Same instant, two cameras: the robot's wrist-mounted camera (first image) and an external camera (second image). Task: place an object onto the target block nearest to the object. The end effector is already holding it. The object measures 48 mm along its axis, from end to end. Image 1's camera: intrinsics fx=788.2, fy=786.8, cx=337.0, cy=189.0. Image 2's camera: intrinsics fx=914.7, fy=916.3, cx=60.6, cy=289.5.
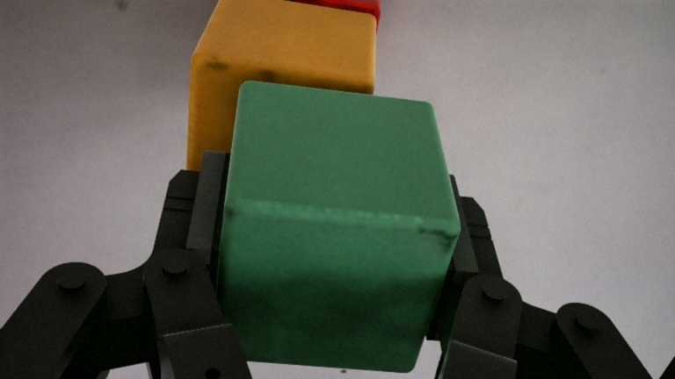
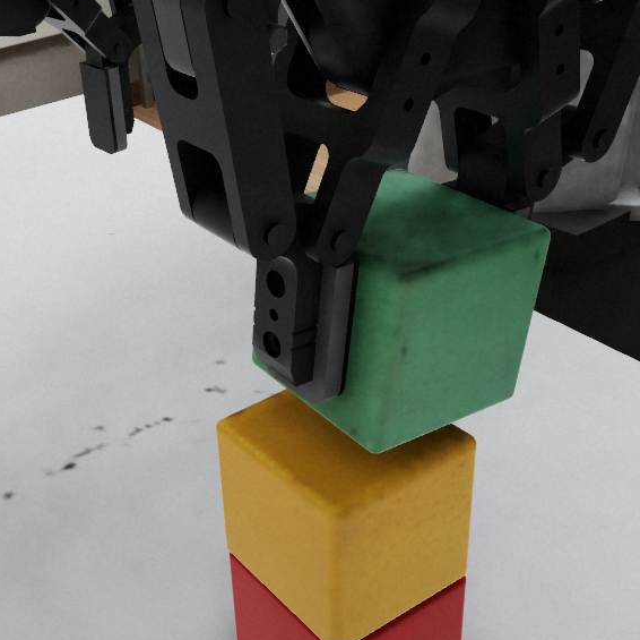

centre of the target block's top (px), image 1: (273,149)
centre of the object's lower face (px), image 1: (325,165)
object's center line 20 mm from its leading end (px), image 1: (326,215)
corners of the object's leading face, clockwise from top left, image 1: (241,76), (433,99), (395,240), (228,224)
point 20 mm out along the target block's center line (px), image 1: (264,191)
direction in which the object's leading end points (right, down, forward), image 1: [-0.03, -0.62, 0.78]
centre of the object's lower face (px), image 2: (376,381)
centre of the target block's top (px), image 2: (340,427)
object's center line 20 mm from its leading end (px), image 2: (386,315)
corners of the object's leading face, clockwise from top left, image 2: (248,363), (378,319), (515,400), (373,459)
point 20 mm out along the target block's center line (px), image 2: (339,362)
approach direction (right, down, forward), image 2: [0.15, 0.87, 0.46]
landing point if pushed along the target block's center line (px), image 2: (376,403)
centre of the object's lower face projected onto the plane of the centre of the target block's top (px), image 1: (326,151)

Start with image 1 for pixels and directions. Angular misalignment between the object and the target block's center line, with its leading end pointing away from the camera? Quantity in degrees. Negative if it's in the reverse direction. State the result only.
-3

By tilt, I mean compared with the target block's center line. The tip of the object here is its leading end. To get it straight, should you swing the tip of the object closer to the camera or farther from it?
farther

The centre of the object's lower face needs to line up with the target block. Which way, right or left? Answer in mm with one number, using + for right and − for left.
-14

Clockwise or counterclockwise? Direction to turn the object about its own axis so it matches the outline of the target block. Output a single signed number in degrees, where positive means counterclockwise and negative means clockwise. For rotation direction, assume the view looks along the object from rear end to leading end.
1

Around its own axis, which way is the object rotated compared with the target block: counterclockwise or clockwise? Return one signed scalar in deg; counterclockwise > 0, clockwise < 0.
-1

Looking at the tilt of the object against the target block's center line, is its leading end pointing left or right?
left

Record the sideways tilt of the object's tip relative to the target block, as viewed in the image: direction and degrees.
Left, 5°
